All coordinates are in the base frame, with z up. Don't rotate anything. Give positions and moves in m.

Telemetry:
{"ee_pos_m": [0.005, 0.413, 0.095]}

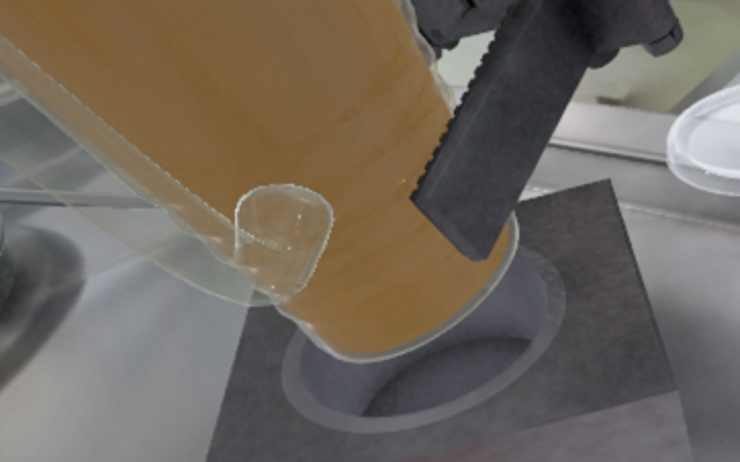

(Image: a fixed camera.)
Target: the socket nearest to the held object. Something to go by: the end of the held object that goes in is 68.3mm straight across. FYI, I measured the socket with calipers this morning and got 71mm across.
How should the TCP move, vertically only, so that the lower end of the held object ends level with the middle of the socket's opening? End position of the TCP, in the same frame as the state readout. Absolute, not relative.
[0.005, 0.413, 0.086]
